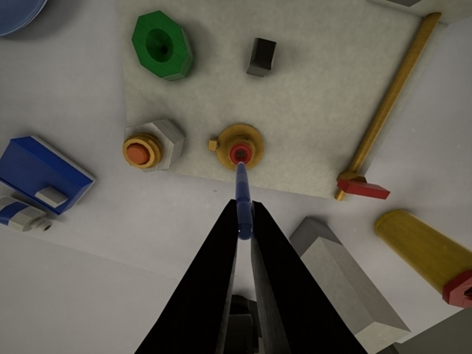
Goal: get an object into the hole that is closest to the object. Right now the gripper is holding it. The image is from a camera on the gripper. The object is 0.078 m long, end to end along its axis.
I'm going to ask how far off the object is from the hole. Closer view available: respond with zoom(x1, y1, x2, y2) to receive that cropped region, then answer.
zoom(190, 110, 290, 210)
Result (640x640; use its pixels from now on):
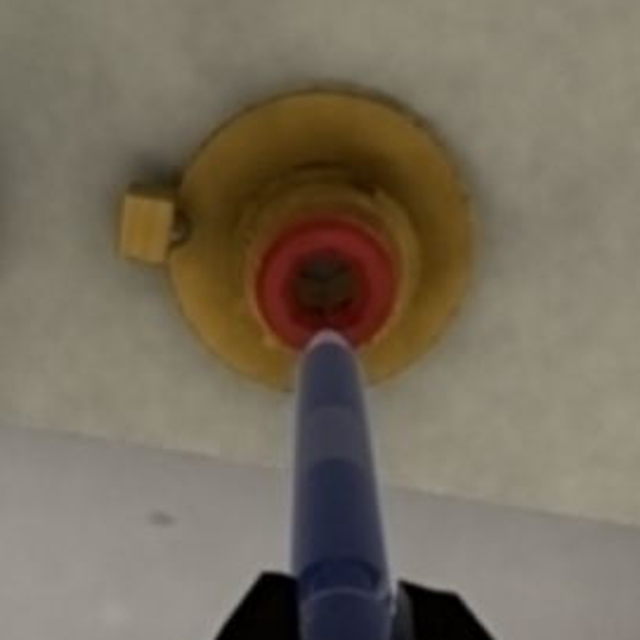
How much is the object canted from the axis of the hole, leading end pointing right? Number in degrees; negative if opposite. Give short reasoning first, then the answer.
Leading end at (327, 342)
50 mm back along its center line: (338, 547)
If it were straight, that would be at (355, 547)
The difference has a component of 16.8 px left
At about 12.43 px/mm, that's 16.8 / 12.43 = 1.4 mm
Its rear end leans asin(1.4 / 50) = 2° that way, so its leading end points right
Final answer: 2
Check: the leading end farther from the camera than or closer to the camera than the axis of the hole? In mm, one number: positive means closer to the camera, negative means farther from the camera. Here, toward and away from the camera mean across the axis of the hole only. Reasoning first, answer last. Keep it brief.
Leading end at (327, 342), hole at (326, 291)
Gap along the axis ≈ 3.8 mm
Pushed straight in, it lands at (326, 332)
Its miss has a component of 40.6 px farther from the camera
Scale that way ≈ 7.55 px/mm
Offset = 40.6 / 7.55 = 5.4 mm
Final answer: -5.4
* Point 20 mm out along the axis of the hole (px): (334, 344)
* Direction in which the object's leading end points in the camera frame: [0.01, -0.41, 0.91]
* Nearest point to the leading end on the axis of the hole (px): (327, 300)
